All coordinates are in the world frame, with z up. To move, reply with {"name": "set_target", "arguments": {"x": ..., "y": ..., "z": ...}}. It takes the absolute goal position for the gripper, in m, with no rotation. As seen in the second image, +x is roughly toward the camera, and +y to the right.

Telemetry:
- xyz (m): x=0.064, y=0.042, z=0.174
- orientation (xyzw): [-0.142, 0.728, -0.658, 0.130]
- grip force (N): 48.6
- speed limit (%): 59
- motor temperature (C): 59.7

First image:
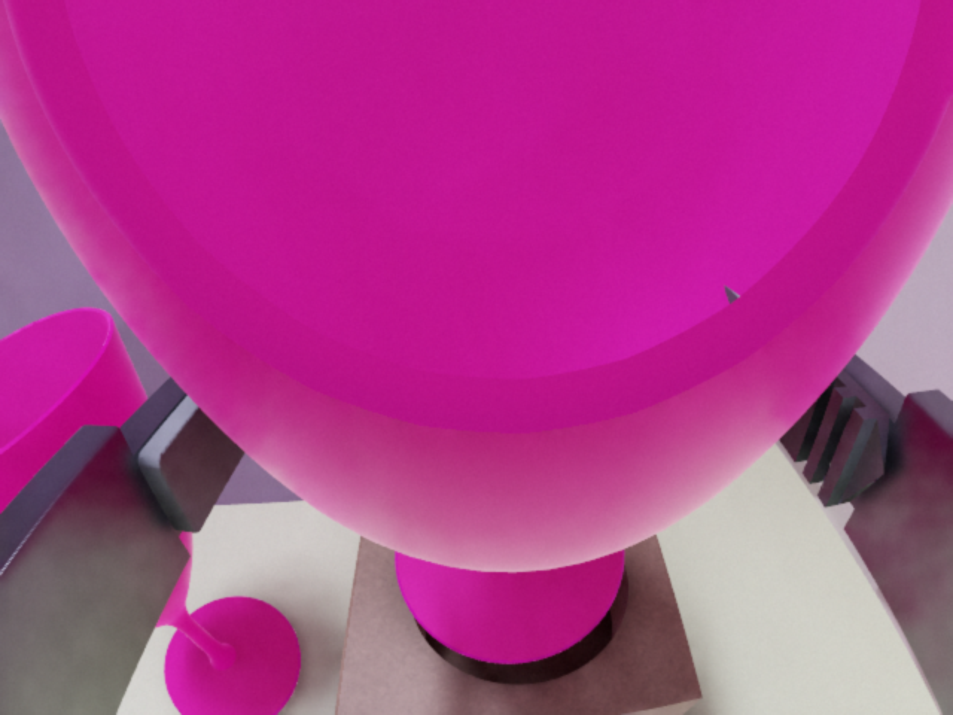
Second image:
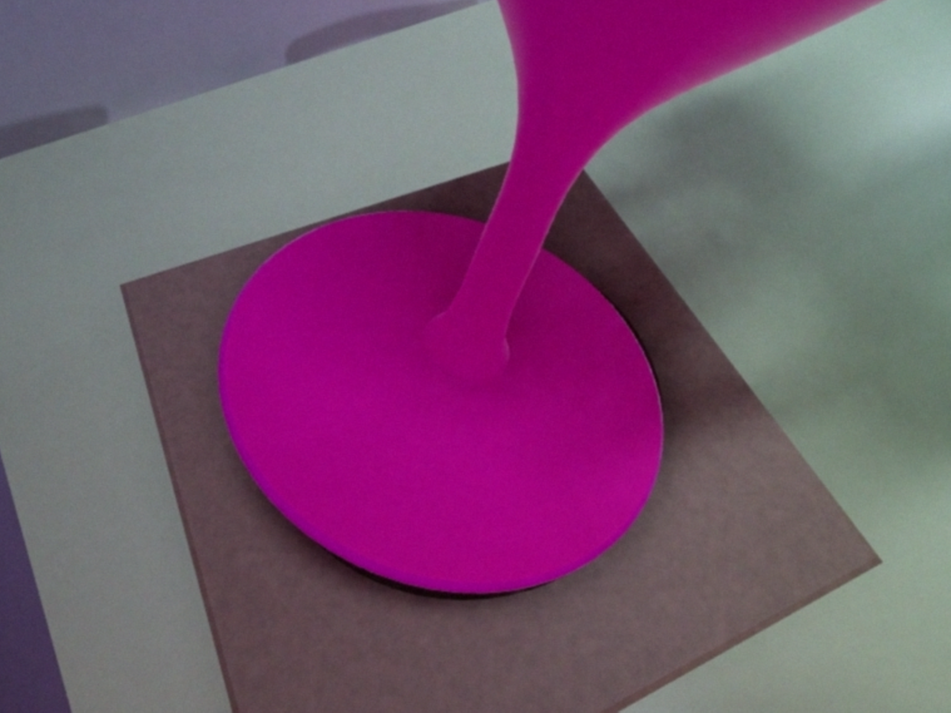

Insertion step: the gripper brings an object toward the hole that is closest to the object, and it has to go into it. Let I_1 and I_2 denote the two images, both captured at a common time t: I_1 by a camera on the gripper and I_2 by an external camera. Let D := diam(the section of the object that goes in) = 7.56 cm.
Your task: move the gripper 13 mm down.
{"name": "set_target", "arguments": {"x": 0.064, "y": 0.042, "z": 0.161}}
